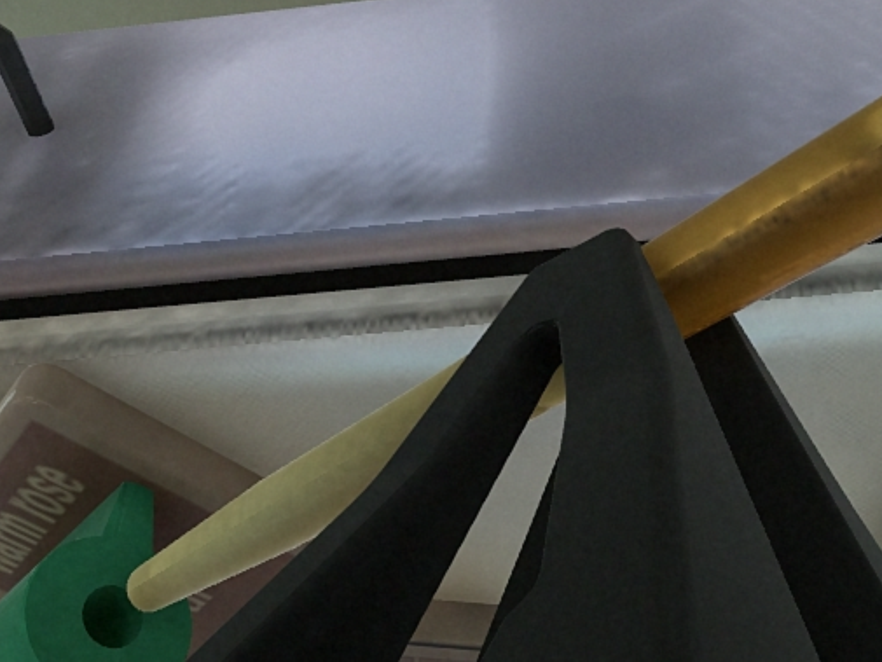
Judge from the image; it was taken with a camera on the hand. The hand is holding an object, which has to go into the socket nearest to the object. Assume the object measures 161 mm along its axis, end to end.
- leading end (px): (143, 591)
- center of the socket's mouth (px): (113, 616)
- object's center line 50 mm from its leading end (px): (358, 461)
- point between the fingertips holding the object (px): (625, 283)
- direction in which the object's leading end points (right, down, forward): [-0.75, 0.50, 0.44]
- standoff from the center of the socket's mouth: 12.4 mm
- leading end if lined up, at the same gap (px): (153, 581)
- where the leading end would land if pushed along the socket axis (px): (103, 625)
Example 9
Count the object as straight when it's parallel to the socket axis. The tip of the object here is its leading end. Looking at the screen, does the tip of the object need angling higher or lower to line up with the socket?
Lower
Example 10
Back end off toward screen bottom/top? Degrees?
Toward screen bottom, 6.4°
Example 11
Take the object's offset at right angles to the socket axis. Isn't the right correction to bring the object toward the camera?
No
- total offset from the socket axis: 2.3 mm
